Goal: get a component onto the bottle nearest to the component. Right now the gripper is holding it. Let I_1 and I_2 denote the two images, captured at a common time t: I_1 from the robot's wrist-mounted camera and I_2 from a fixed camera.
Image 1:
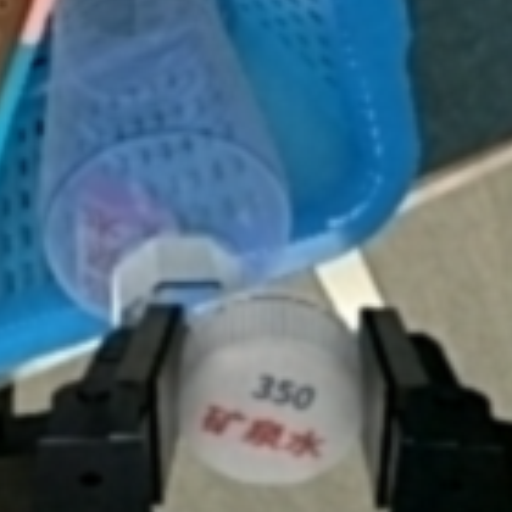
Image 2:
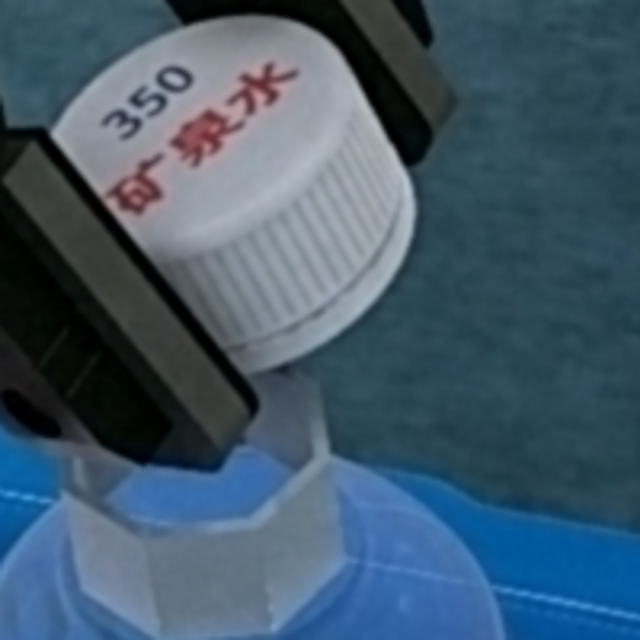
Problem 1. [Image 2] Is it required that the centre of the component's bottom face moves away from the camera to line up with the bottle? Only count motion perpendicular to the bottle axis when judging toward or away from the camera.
no
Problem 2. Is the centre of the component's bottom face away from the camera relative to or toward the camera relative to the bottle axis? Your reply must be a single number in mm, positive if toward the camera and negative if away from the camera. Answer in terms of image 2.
-12
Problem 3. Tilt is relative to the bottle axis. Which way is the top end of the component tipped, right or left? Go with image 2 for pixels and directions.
It's tipped left.
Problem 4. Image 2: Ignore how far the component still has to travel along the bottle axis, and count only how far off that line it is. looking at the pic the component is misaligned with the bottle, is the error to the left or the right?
to the right
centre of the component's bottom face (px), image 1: (270, 362)
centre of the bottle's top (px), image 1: (184, 330)
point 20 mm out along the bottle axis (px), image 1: (198, 409)
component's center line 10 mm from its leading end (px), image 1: (270, 395)
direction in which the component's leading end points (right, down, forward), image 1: [0.01, -0.44, 0.90]
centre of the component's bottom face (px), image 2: (255, 249)
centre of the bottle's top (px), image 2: (191, 433)
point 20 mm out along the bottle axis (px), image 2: (162, 270)
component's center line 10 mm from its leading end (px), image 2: (215, 176)
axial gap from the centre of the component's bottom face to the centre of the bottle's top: 11 mm
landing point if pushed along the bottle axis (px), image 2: (270, 339)
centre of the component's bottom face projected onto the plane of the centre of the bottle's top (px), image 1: (259, 319)
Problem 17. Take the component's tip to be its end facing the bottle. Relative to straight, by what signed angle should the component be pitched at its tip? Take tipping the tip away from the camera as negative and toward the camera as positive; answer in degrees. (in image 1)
+13°
